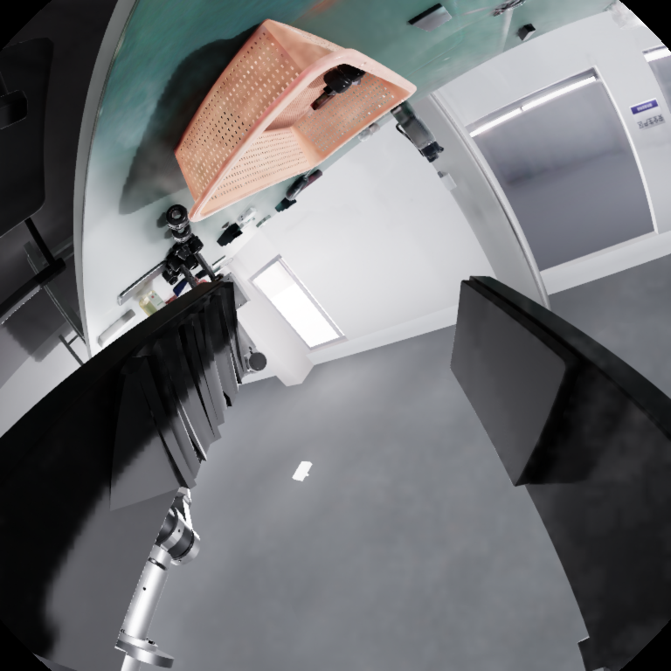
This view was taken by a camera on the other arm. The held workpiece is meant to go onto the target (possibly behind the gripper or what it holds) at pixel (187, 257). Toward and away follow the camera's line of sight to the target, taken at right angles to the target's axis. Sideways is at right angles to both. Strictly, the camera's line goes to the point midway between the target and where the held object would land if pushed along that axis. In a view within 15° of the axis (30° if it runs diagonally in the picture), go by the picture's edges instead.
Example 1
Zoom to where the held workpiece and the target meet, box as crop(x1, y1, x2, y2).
crop(140, 190, 240, 290)
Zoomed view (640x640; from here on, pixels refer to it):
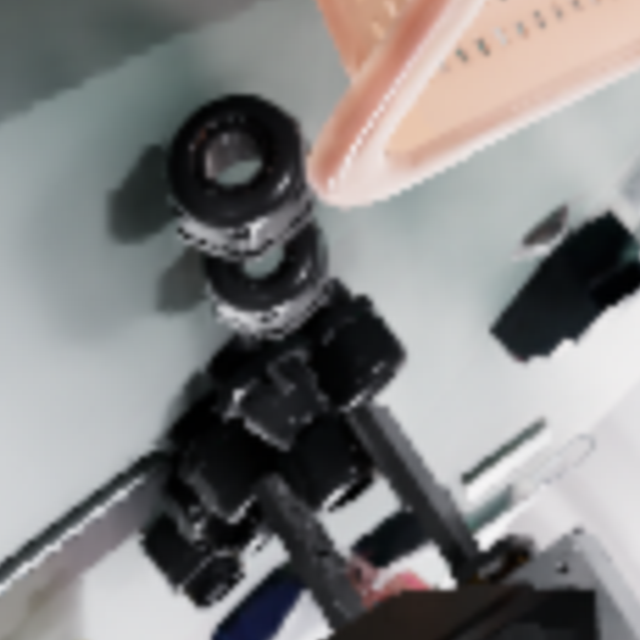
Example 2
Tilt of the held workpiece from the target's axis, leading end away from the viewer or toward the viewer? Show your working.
If it were straight, the held workpiece would be seen about 80° from end-on
It's seen about 74° from end-on
Its back end leans 80 - 74 = 6° toward the viewer, so its leading end points away from the viewer
So: away
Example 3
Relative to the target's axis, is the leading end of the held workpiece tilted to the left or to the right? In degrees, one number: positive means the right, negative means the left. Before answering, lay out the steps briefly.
Leading end at [318, 439]
20 mm back along its center line: [344, 479]
If it were straight, that would be at [349, 476]
The difference has a component of 5.6 px to the left
At about 2.54 px/mm, that's 5.6 / 2.54 = 2.2 mm
Its back end leans asin(2.2 / 20) = 6° that way, so its leading end points to the right
So: +6
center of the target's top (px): [305, 430]
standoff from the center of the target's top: 5.2 mm
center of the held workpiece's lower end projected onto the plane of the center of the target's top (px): [311, 429]
